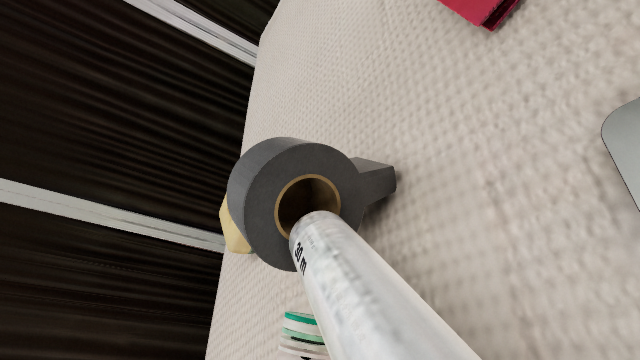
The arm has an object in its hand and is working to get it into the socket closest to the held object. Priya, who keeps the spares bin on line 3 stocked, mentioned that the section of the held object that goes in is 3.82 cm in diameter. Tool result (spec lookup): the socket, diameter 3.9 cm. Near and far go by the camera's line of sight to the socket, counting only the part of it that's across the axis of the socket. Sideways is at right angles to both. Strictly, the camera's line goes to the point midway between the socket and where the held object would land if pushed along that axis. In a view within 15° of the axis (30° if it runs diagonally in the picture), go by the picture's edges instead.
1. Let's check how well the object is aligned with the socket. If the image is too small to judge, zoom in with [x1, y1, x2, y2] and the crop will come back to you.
[260, 80, 540, 360]
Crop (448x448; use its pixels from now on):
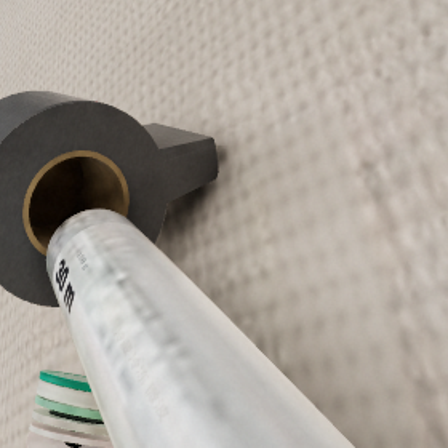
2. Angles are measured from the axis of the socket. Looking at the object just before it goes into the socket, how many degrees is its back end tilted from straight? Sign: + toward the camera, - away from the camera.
+8.3°
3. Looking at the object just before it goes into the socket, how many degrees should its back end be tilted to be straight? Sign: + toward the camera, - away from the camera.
-8.3°
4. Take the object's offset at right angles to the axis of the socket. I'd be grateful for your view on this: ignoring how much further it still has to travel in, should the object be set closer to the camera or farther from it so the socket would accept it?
closer
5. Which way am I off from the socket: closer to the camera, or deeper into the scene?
Deeper into the scene.
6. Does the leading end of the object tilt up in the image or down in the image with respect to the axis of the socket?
Up
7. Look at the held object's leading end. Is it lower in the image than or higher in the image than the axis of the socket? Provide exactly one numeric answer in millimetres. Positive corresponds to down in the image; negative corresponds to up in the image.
10.8
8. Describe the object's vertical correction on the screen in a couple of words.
Move it up
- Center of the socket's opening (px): [78, 207]
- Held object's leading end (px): [93, 254]
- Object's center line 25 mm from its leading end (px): [112, 282]
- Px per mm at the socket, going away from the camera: 2.3
